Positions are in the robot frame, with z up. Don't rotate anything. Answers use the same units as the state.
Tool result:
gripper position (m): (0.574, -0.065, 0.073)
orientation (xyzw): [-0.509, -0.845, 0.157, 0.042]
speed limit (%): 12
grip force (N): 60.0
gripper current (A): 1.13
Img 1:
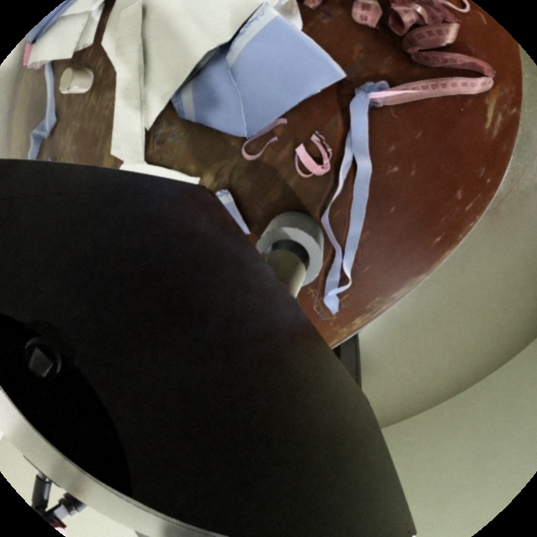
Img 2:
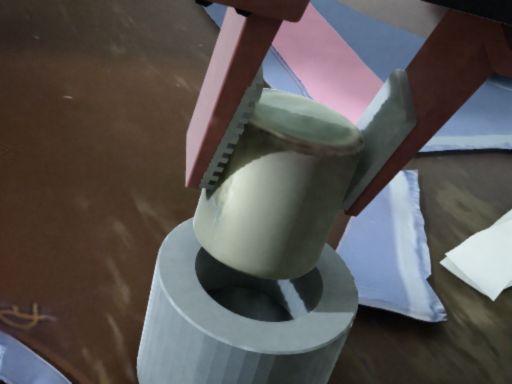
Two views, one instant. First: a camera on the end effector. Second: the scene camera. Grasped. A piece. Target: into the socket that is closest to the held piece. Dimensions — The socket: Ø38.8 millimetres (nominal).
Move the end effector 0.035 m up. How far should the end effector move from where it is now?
(0.000, 0.000, 0.035)
